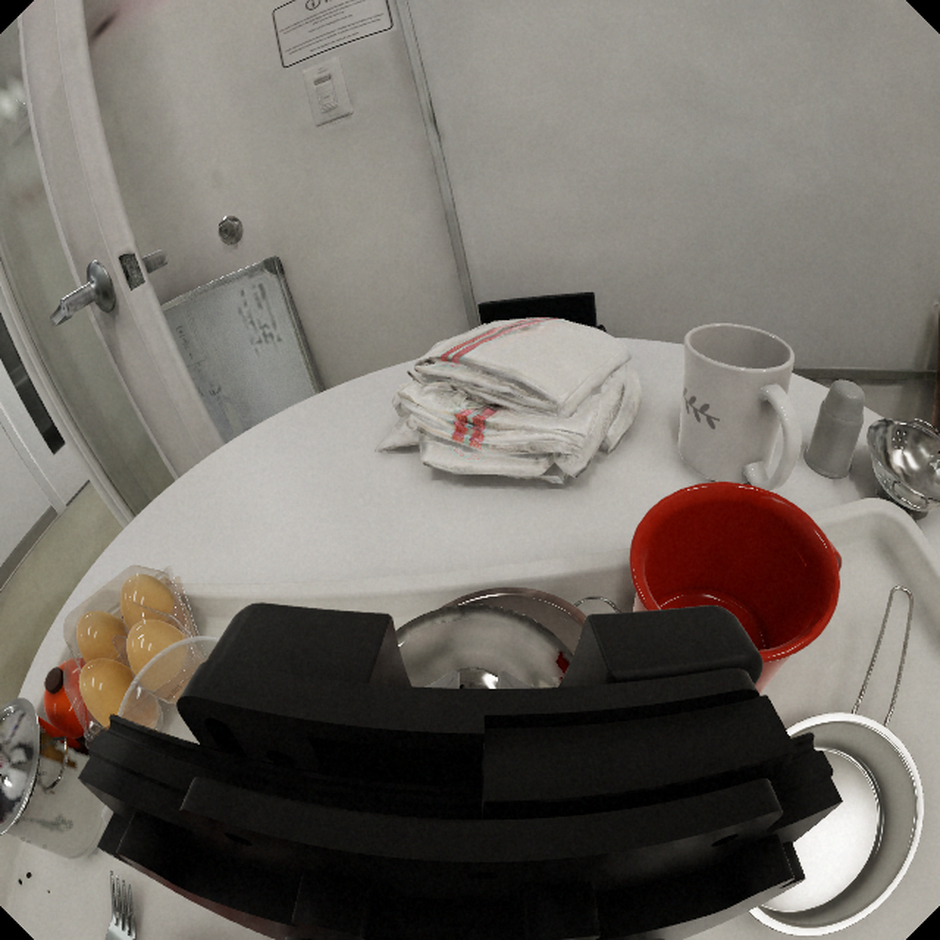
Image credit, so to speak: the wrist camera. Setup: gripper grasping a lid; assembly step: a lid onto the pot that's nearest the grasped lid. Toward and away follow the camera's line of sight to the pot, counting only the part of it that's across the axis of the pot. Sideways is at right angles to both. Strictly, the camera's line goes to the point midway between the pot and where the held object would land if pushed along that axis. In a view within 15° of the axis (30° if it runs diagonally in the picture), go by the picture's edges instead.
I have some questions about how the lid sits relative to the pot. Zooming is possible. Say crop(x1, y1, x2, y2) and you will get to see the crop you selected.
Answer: crop(230, 430, 740, 940)
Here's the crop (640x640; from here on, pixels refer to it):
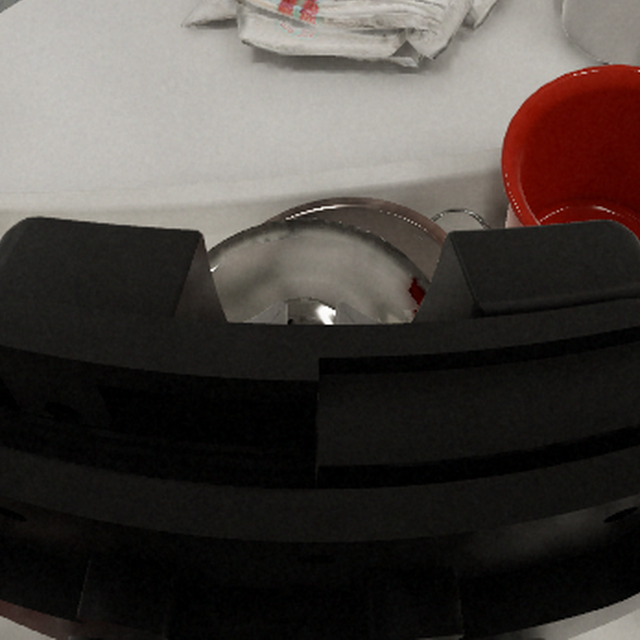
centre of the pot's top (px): (336, 309)
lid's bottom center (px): (304, 350)
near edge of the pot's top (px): (397, 434)
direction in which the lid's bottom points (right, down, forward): [0.01, 0.68, 0.73]
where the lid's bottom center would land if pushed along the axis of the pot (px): (312, 365)
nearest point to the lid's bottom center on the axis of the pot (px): (329, 291)
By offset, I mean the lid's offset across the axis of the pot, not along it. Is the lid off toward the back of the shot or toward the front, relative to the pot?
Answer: Toward the front
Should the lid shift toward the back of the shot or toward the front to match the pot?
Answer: Toward the back
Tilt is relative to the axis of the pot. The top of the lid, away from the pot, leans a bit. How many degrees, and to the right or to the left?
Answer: 7° to the right
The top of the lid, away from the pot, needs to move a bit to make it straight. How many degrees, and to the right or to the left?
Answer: 7° to the left
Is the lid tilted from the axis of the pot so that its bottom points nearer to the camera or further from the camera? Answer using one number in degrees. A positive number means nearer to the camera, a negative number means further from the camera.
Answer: -12
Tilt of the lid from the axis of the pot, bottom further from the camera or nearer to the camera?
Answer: further
